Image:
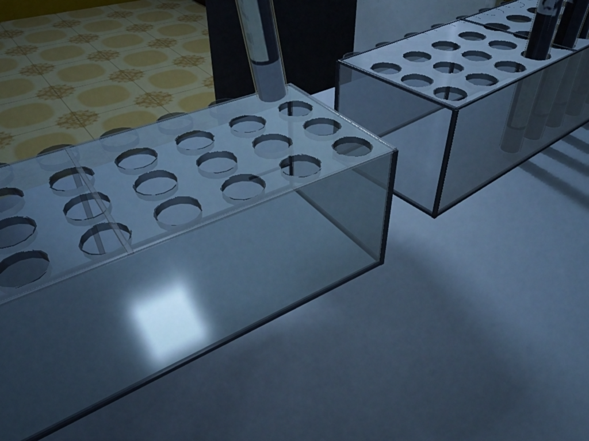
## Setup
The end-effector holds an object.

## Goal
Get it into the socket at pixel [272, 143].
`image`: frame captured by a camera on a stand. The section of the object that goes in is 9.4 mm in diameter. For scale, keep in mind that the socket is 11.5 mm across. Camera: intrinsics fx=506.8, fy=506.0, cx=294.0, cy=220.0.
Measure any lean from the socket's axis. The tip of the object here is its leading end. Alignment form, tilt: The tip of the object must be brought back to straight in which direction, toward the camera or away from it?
The tip must be brought back 7° toward the camera.

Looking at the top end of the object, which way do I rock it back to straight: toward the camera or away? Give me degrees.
Away from the camera, 7°

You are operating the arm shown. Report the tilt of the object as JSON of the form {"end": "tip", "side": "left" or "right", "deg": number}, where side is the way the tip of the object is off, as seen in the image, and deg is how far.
{"end": "tip", "side": "right", "deg": 8}

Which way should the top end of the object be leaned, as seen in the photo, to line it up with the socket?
Right

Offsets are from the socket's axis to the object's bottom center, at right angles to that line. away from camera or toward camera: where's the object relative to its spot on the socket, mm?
away from camera, 5.8 mm

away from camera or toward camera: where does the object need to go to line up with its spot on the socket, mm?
toward camera, 5.8 mm
